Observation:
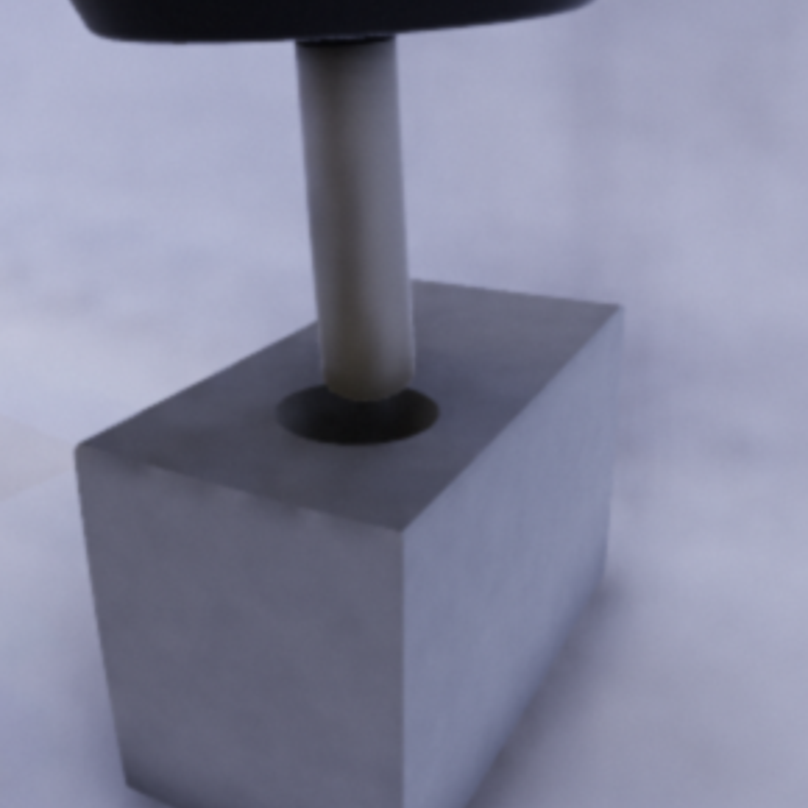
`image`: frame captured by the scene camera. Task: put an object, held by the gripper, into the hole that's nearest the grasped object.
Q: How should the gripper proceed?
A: Swing the object's back end 3.7° right and 4.9° away from the camera, pivoting on its leading end. Then push it straight in.
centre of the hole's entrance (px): x=356, y=411
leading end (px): x=369, y=387
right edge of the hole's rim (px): x=439, y=410
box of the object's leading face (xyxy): [323, 367, 415, 408]
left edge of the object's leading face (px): x=323, y=389
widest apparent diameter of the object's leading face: 92 px
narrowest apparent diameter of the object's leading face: 40 px
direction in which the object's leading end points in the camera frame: [0.05, 0.96, 0.27]
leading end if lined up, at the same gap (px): x=356, y=394
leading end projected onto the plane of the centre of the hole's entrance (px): x=369, y=403
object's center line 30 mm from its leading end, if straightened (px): x=370, y=23
